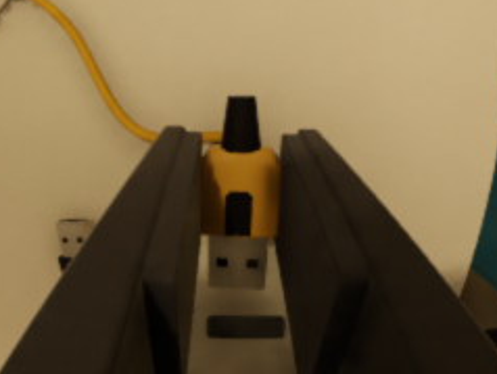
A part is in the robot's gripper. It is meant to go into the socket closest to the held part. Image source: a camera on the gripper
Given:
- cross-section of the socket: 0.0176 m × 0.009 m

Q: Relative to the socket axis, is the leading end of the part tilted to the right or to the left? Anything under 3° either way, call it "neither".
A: neither

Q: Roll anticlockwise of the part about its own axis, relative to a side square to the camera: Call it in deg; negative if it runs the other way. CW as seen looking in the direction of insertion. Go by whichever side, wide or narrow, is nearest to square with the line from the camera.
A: -3

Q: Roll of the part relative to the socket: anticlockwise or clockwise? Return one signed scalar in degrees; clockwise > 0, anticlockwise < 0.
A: 2

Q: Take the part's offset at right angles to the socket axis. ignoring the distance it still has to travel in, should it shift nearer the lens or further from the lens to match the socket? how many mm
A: nearer the lens, 3.0 mm

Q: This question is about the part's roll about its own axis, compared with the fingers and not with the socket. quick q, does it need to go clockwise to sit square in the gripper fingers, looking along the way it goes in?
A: no

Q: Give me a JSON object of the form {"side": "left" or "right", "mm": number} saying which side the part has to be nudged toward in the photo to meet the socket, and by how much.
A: {"side": "right", "mm": 2.0}

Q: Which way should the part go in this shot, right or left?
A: It should go right.
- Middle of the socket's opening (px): [245, 326]
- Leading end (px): [236, 283]
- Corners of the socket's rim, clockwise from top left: [207, 314], [285, 315], [288, 338], [202, 337]
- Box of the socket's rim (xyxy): [202, 314, 288, 338]
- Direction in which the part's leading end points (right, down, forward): [0.00, 0.99, 0.17]
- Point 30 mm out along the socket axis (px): [247, 194]
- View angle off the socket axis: 55°
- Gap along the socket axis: 9.4 mm
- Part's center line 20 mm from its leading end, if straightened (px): [236, 193]
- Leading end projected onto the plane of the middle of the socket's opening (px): [236, 319]
